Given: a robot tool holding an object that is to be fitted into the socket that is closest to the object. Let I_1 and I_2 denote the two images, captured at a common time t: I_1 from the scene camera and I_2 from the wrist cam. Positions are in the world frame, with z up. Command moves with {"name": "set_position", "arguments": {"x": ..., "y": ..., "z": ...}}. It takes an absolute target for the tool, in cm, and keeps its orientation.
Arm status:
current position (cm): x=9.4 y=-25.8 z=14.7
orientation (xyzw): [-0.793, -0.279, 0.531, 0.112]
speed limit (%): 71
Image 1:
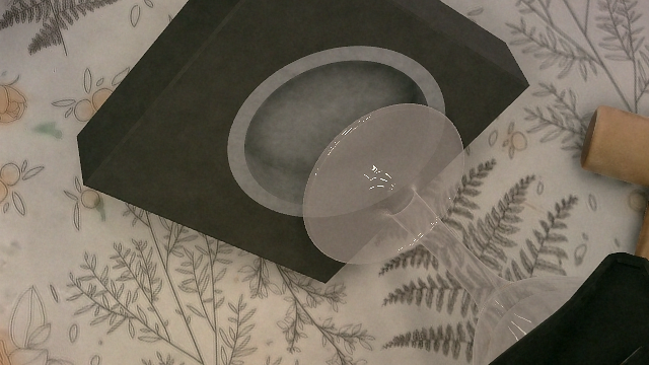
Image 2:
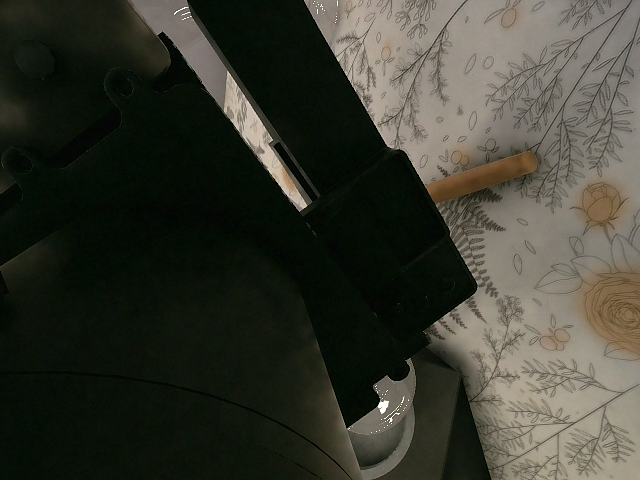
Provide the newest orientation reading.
[-0.793, -0.279, 0.531, 0.112]
